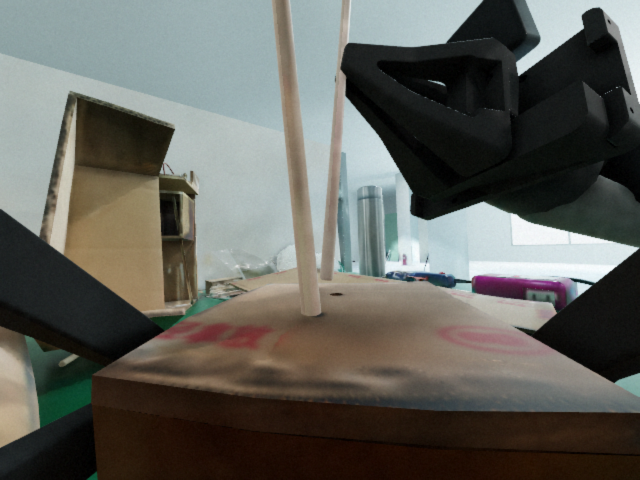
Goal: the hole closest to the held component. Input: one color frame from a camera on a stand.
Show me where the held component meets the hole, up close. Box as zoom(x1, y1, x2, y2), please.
zoom(250, 190, 380, 320)
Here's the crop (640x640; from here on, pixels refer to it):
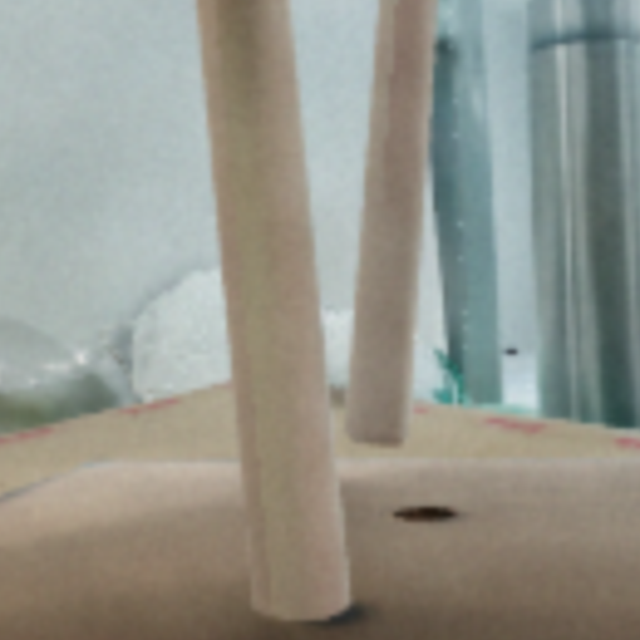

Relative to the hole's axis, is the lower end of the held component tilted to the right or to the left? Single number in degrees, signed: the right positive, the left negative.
-6

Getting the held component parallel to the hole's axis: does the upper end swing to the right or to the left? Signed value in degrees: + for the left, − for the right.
6

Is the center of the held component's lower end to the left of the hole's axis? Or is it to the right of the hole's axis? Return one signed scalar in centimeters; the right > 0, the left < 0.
-0.3

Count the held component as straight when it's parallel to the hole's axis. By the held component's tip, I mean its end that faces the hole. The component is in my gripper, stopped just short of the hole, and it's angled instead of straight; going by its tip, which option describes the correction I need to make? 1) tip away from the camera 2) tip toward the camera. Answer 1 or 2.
1
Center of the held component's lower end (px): [376, 444]
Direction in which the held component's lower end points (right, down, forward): [-0.08, 0.97, -0.24]
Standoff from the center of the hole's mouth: 0.5 cm
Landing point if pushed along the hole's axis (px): [378, 510]
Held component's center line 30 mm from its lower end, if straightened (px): [362, 26]
